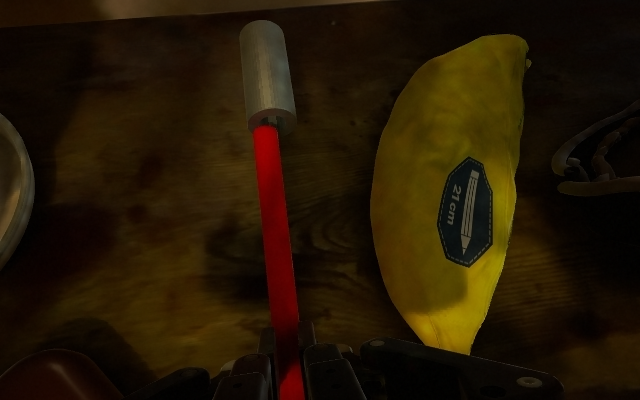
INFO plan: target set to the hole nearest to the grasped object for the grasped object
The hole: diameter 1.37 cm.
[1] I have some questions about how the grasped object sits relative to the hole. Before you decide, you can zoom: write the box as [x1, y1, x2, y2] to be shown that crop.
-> [240, 100, 350, 210]
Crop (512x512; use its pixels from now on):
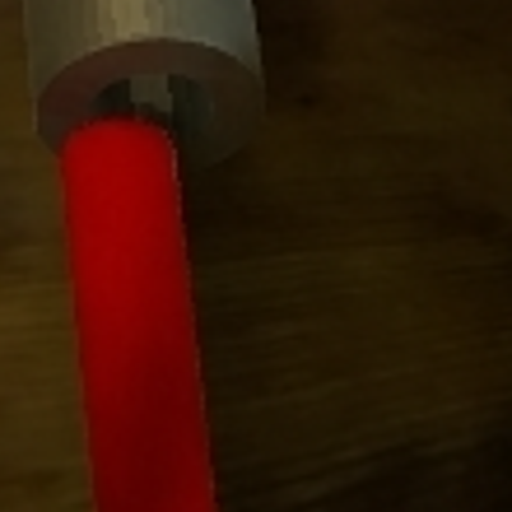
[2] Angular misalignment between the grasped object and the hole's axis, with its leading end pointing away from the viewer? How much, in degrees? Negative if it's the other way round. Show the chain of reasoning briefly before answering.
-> If it were straight, the grasped object would be seen about 53° from end-on
It's seen about 64° from end-on
Its tail end leans 64 - 53 = 11° away from the viewer, so its leading end points toward the viewer
=> -11
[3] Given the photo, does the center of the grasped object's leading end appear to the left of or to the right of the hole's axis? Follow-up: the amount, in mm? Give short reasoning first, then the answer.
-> Leading end at [114, 133], hole at [151, 113]
Gap along the axis ≈ 2.4 mm
Pushed straight in, it lands at [112, 115]
Its miss has a component of 38.3 px to the left
Scale that way ≈ 9.36 px/mm
Offset = 38.3 / 9.36 = 4.1 mm
=> Left, 4.1 mm
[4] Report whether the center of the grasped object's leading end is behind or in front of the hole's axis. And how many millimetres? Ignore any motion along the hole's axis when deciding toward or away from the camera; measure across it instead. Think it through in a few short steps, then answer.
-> Leading end at [114, 133], hole at [151, 113]
Gap along the axis ≈ 2.4 mm
Pushed straight in, it lands at [112, 115]
Its miss has a component of 1.9 px toward the viewer
Scale that way ≈ 5.73 px/mm
Offset = 1.9 / 5.73 = 0.3 mm
=> In front, 0.3 mm
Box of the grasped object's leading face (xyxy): [62, 108, 167, 156]
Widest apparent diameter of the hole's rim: 129 px
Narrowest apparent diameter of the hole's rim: 79 px
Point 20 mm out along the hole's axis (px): [170, 270]
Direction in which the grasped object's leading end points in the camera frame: [-0.13, -0.95, 0.27]
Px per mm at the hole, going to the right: 9.3
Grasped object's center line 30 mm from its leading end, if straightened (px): [142, 377]
